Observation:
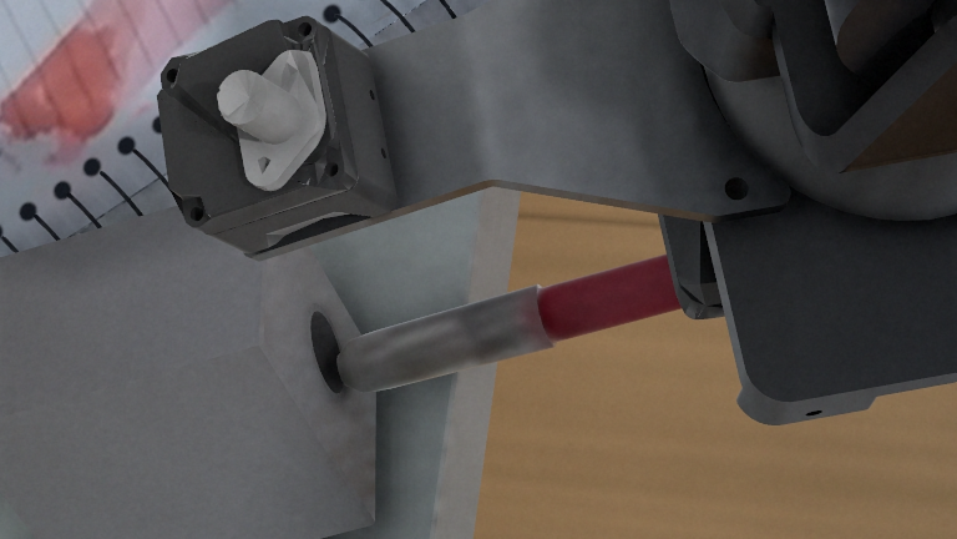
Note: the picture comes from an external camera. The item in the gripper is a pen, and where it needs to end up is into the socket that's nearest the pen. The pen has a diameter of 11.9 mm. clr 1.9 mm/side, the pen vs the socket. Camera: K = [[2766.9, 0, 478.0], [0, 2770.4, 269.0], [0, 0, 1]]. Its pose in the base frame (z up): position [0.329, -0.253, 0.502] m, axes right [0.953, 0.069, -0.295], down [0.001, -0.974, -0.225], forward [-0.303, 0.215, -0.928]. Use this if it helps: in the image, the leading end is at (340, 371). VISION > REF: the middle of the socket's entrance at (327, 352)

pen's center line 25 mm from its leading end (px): (466, 337)
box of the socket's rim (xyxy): [310, 311, 343, 393]
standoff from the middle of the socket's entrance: 0.7 mm
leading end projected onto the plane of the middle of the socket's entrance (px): (336, 372)
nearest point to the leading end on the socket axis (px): (330, 351)
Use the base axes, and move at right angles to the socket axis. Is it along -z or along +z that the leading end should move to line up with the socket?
+z
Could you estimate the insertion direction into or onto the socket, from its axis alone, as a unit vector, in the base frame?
[-0.96, -0.27, 0.00]
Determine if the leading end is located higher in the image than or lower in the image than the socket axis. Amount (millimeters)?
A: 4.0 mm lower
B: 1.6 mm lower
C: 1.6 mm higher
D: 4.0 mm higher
A
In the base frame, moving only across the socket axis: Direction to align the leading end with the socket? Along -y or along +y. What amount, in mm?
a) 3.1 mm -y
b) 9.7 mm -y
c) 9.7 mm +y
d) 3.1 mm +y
d
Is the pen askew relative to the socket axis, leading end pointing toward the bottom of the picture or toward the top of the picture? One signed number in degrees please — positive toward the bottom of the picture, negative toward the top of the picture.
0
